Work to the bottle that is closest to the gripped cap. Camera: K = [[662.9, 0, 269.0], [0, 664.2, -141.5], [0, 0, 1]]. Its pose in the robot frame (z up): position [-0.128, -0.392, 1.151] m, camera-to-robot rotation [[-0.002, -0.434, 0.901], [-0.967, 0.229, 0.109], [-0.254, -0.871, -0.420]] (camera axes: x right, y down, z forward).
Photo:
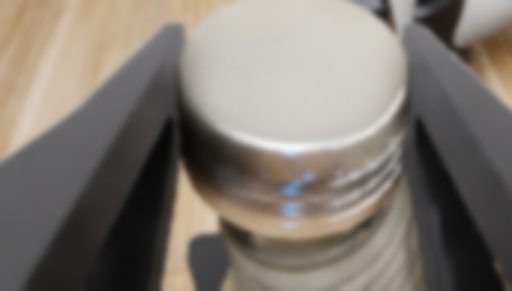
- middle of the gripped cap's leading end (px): [292, 132]
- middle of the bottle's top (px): [302, 170]
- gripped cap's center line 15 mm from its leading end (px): [292, 65]
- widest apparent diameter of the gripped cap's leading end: 226 px
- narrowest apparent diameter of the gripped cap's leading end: 183 px
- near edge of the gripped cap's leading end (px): [326, 235]
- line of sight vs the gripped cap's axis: 42 degrees
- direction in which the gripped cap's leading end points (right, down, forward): [0.01, 0.90, 0.43]
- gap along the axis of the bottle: 10 mm
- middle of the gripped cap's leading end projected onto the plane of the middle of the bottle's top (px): [306, 172]
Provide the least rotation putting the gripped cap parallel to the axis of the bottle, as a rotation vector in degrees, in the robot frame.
[-14, 0, 0]
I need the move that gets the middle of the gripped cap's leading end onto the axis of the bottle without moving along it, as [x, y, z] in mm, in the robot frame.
[0.5, 0.7, 0.0]
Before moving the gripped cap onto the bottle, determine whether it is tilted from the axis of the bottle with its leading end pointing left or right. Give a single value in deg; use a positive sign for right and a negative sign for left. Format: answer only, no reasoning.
-14
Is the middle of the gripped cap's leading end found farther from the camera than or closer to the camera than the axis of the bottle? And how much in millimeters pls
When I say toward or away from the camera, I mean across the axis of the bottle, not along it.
closer, 1 mm
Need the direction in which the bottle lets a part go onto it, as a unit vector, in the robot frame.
[0.00, 0.00, -1.00]
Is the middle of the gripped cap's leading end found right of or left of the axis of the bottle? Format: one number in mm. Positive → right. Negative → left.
1
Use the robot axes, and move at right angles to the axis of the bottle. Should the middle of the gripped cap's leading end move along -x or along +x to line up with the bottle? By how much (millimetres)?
+x, 1 mm
